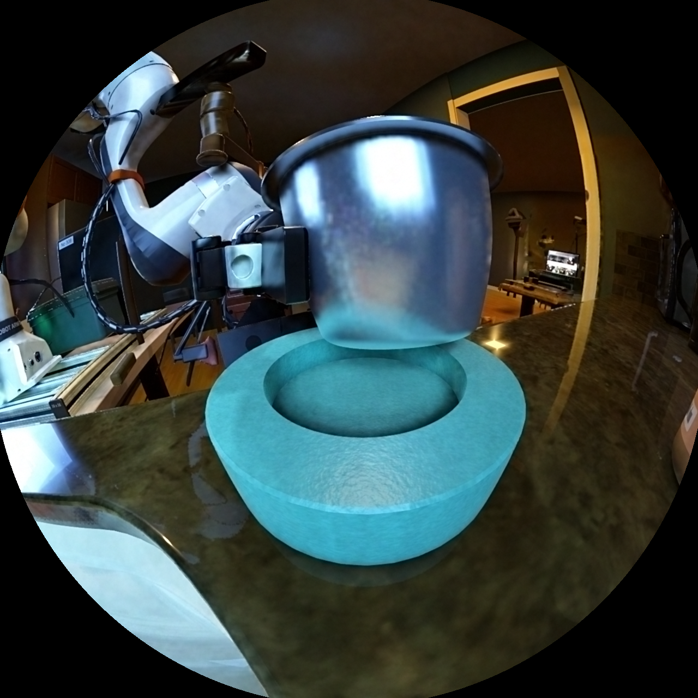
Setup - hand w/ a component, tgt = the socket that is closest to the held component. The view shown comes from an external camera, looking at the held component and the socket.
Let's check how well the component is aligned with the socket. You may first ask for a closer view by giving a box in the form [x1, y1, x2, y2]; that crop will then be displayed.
[180, 120, 580, 520]
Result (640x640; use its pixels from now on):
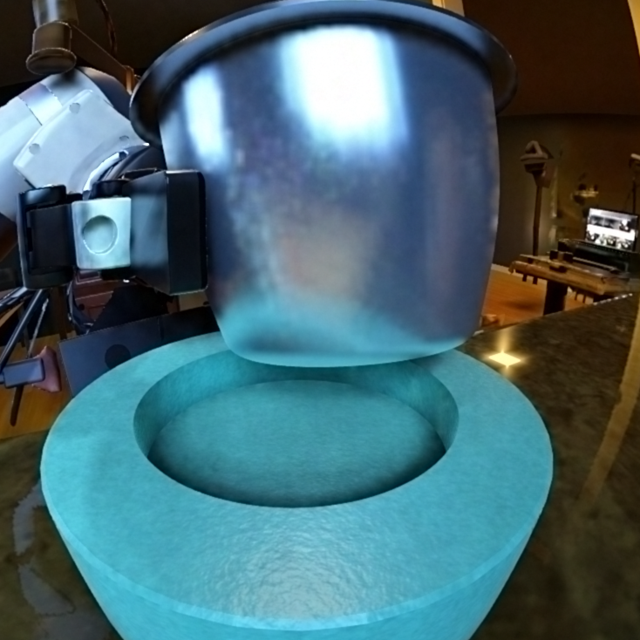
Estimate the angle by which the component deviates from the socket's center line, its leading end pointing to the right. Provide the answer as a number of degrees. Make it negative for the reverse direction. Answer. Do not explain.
5
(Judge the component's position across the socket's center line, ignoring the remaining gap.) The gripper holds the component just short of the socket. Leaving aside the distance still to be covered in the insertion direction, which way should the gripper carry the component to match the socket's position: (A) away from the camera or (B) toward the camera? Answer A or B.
B
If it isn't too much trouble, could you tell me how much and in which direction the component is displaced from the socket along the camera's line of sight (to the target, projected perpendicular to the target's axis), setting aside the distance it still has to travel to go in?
18 mm away from the camera
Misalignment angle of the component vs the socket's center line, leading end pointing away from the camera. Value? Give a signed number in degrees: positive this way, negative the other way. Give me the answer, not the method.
-9
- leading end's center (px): (352, 337)
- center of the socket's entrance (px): (295, 395)
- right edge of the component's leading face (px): (467, 329)
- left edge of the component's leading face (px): (234, 347)
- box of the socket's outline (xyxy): [132, 341, 458, 506]
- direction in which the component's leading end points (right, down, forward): [0.11, 0.96, 0.24]
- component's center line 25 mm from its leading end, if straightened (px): (353, 233)
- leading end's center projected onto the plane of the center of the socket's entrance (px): (351, 362)
